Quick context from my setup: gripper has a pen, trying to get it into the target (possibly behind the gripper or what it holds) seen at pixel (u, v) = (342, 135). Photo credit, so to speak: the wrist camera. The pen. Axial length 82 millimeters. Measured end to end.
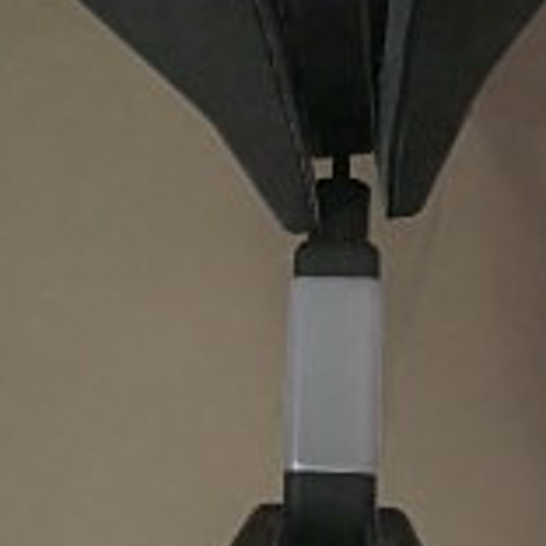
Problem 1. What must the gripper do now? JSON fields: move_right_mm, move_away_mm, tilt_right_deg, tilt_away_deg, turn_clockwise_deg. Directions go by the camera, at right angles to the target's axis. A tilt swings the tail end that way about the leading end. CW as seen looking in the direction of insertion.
{"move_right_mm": 0.3, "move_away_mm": -0.4, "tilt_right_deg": 8, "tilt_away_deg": -4, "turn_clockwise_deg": 0}
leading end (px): (341, 148)
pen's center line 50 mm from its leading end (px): (331, 476)
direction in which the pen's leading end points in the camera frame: [0.04, -0.97, 0.24]
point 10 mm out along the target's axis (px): (349, 193)
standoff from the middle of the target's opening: 2.0 mm
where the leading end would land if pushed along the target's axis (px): (340, 137)
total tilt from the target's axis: 9 degrees
